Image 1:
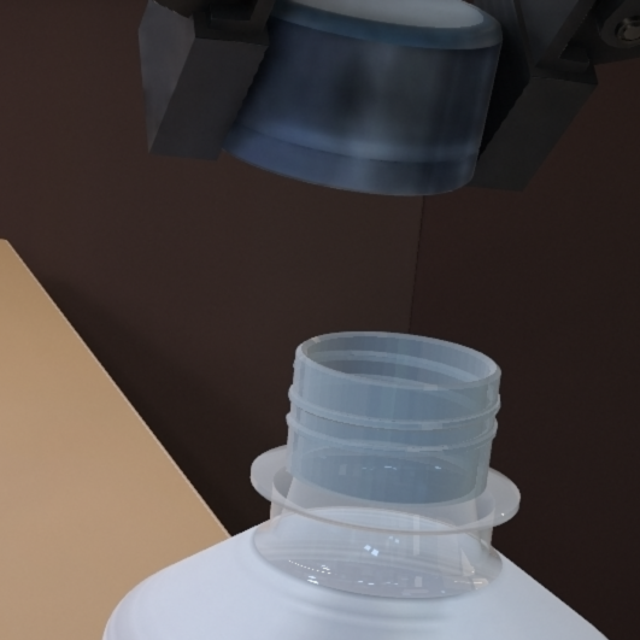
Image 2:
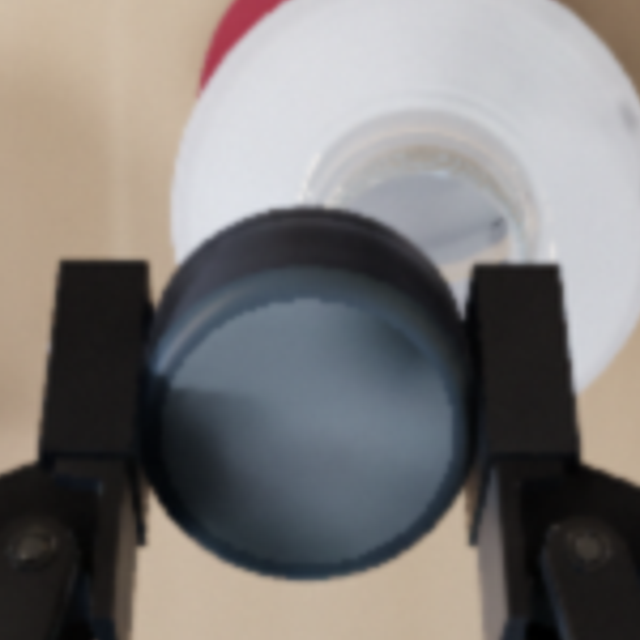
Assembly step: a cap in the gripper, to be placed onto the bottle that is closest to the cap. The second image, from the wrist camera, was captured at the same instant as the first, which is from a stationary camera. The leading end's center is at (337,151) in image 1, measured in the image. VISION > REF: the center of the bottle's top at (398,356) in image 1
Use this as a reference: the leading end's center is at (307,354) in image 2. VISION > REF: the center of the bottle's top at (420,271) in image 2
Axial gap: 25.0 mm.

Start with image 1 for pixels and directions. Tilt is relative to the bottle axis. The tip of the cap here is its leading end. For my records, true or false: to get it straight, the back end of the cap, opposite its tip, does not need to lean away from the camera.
False
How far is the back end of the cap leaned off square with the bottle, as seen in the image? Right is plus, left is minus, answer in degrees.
6°
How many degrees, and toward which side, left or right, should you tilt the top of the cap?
6 degrees, left
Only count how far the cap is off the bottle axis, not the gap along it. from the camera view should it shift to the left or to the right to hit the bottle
to the right
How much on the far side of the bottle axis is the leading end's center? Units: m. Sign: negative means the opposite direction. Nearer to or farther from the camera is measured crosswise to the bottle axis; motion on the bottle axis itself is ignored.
-0.0068
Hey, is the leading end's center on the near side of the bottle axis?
yes
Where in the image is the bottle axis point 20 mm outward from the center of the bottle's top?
(416,193)
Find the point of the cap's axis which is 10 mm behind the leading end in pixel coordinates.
(355,65)
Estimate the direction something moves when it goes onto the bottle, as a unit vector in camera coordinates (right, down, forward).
[-0.06, 0.96, 0.28]
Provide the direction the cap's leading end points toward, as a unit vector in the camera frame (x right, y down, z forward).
[-0.15, 0.91, 0.40]
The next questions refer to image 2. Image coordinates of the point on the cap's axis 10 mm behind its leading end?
(307,398)
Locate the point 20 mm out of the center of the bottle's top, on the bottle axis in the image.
(423,314)
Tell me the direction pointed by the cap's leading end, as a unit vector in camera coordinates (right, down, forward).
[-0.02, -0.31, 0.95]
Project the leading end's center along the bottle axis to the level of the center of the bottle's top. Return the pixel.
(319,296)
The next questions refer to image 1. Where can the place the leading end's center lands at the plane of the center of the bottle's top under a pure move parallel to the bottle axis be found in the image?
(316,363)
